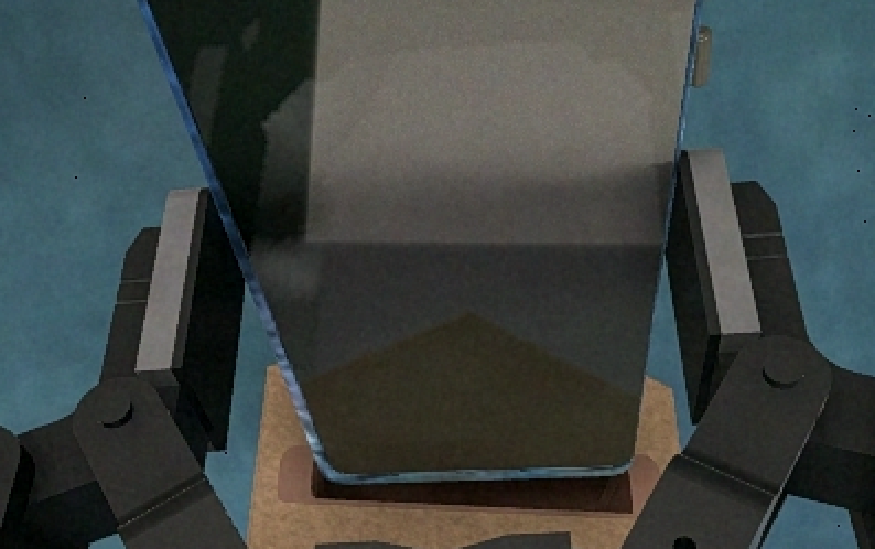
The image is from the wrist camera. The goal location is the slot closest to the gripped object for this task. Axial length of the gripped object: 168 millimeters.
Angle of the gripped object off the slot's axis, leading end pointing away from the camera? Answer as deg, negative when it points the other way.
2
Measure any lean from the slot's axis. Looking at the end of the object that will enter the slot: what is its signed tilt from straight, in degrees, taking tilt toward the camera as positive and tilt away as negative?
-2°
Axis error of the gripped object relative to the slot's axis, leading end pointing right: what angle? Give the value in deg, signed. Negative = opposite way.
9
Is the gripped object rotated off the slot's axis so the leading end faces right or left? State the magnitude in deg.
Right, 9 degrees
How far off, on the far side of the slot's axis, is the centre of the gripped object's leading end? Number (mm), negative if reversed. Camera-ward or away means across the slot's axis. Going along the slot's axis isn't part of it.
-1
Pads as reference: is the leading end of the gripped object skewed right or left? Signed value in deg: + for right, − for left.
-1
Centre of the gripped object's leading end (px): [475, 466]
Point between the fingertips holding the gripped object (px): [445, 205]
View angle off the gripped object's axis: 30 degrees
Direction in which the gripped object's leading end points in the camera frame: [0.10, 0.52, 0.85]
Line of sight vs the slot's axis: 30 degrees
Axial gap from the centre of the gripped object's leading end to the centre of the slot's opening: 7 mm
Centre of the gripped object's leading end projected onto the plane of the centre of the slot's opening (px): [472, 480]
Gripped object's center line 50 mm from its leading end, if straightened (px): [502, 337]
